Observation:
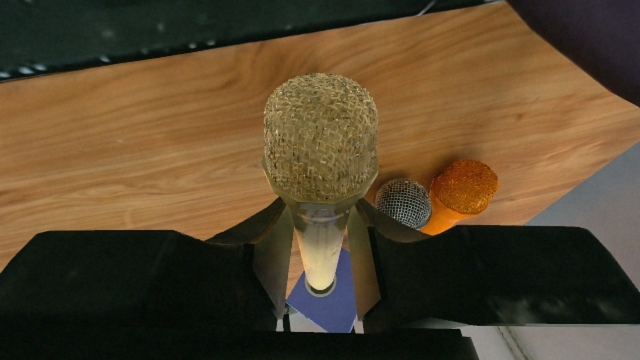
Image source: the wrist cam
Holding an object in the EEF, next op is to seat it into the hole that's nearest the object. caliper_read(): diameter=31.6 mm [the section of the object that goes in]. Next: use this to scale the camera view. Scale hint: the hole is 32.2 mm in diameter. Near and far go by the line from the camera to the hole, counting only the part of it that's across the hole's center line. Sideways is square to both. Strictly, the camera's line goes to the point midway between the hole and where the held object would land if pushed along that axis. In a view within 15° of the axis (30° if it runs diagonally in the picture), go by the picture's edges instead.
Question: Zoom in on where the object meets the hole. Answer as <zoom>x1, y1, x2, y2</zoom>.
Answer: <zoom>260, 230, 360, 330</zoom>
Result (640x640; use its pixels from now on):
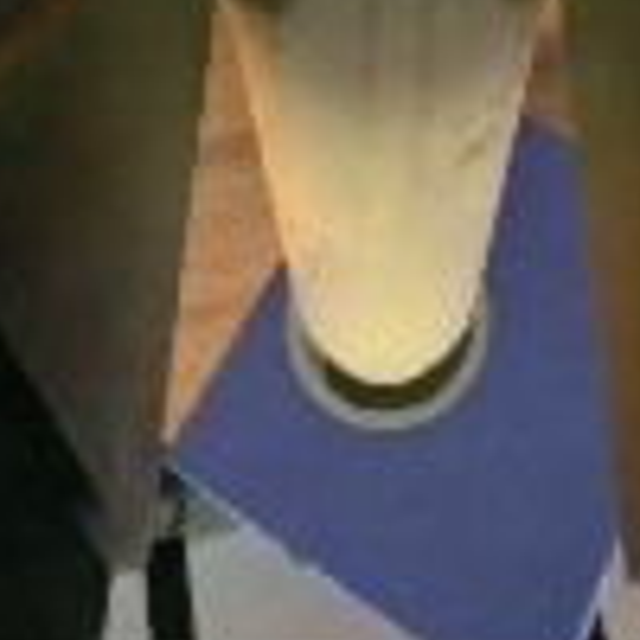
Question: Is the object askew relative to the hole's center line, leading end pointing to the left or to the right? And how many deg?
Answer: Left, 6°
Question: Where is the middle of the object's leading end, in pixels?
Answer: [385, 310]
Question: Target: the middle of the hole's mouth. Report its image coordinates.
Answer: [387, 315]
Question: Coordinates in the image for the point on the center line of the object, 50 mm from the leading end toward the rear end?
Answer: [385, 226]
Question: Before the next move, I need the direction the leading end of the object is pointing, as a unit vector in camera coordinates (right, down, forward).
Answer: [0.00, 0.62, 0.79]
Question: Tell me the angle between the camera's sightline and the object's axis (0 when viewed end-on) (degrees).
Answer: 14°
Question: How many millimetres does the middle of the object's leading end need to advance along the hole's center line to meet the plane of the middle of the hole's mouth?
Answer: Unclear from nearly end-on: probably 0 to 16 mm. A side view would help.
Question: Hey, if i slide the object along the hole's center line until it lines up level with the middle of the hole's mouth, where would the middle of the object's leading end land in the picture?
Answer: [386, 313]
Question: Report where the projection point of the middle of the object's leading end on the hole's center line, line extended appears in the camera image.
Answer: [386, 313]
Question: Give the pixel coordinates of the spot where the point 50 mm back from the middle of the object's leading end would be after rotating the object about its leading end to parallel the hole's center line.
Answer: [351, 226]
